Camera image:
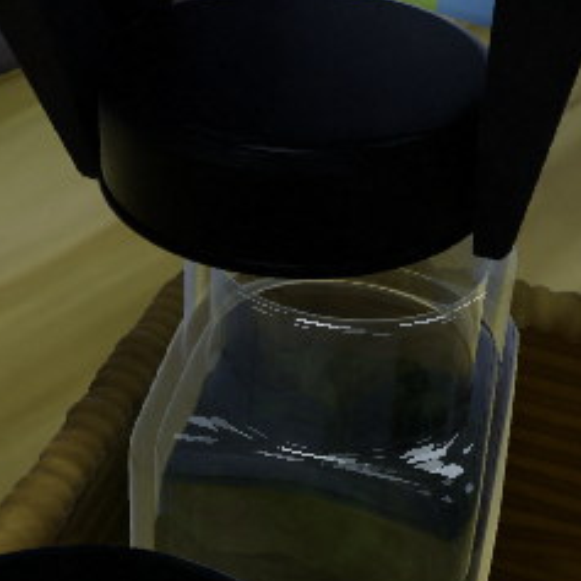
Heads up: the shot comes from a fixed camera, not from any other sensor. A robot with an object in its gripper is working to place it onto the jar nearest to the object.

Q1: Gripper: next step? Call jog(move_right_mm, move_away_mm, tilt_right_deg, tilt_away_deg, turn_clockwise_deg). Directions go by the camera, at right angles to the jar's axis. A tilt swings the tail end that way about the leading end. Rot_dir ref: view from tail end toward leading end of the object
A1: jog(6.6, 0.3, 2, 1, 0)
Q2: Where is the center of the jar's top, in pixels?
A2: (353,230)
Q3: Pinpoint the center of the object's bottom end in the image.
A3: (298,167)
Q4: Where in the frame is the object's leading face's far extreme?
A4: (309,81)
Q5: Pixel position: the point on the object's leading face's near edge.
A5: (284,281)
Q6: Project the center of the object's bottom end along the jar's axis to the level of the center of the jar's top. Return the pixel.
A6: (294,226)
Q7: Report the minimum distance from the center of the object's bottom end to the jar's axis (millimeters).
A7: 6.6 mm
